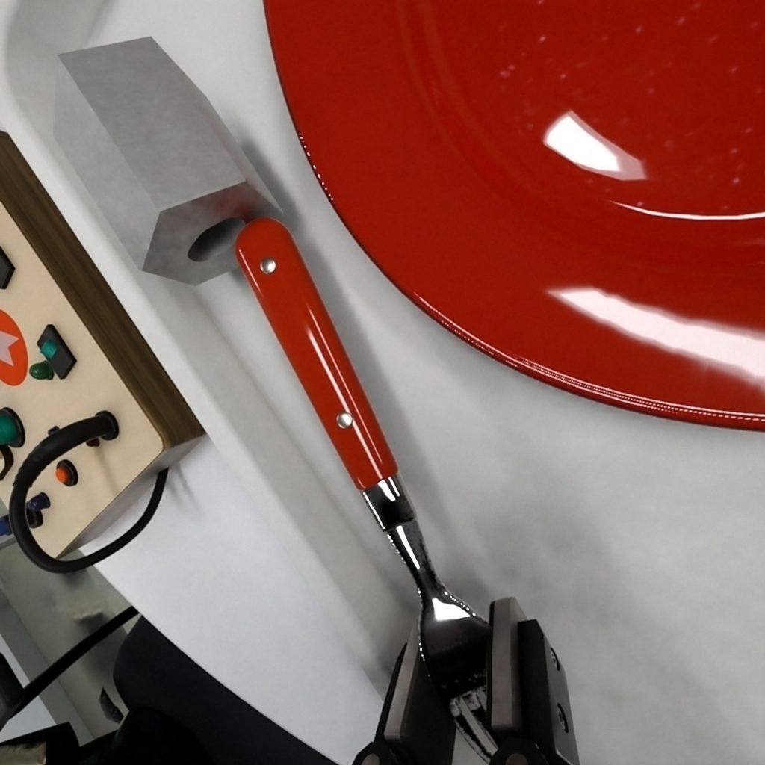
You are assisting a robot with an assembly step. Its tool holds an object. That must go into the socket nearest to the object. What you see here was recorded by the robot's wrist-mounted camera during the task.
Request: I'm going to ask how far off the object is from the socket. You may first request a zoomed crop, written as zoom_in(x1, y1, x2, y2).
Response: zoom_in(90, 130, 390, 430)
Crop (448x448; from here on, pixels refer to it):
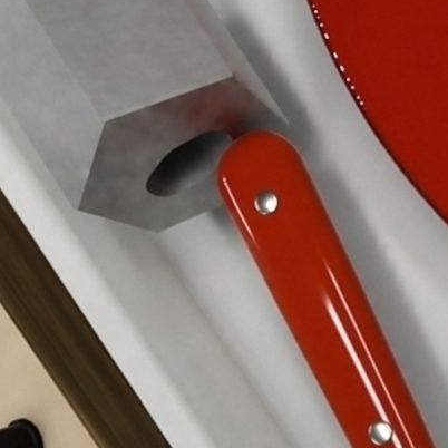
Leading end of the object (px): (243, 138)
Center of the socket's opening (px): (190, 164)
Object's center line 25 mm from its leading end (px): (295, 245)
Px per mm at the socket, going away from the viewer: 3.0
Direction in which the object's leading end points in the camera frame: [-0.44, -0.90, 0.05]
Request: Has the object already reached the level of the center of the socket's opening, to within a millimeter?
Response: Yes
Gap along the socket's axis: 0.4 mm
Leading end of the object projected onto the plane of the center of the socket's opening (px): (242, 137)
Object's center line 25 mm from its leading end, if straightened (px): (308, 238)
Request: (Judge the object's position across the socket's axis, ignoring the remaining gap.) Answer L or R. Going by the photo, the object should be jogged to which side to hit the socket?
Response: L
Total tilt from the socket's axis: 7 degrees
